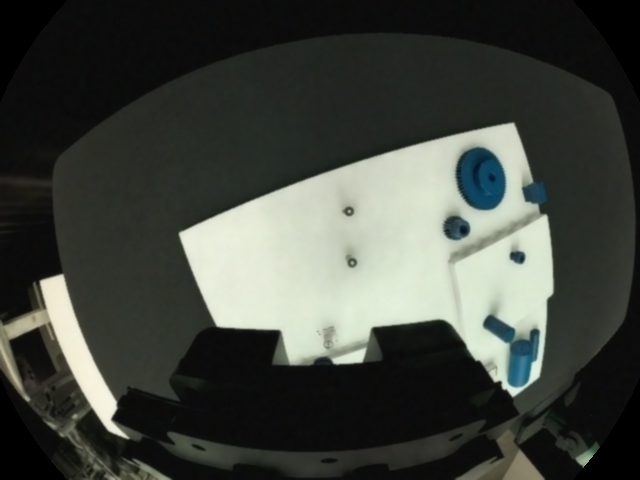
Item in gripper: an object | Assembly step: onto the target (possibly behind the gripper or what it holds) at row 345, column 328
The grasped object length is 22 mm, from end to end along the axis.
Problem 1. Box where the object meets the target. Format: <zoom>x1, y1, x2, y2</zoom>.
<zoom>280, 300, 380, 400</zoom>
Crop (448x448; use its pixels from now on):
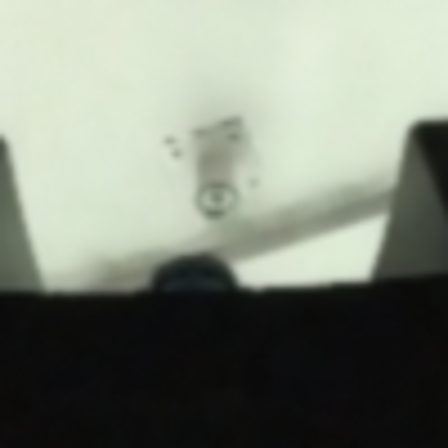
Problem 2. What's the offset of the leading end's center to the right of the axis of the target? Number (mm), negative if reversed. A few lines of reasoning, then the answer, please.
Leading end at [193, 288], target at [218, 202]
Gap along the axis ≈ 45.6 mm
Pushed straight on, it lands at [189, 154]
Its miss has a component of 26.1 px left
Scale that way ≈ 5.19 px/mm
Offset = 26.1 / 5.19 = 5.0 mm
=> -5.0
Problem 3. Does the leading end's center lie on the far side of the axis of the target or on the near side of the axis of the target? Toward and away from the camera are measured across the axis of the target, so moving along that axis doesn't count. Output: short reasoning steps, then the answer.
Leading end at [193, 288], target at [218, 202]
Gap along the axis ≈ 45.6 mm
Pushed straight on, it lands at [189, 154]
Its miss has a component of 49.8 px to the near side
Scale that way ≈ 4.4 px/mm
Offset = 49.8 / 4.4 = 11.3 mm
=> near side
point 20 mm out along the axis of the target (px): [222, 257]
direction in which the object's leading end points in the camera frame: [-0.01, -0.14, 0.99]
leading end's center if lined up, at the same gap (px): [229, 342]
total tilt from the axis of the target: 3°
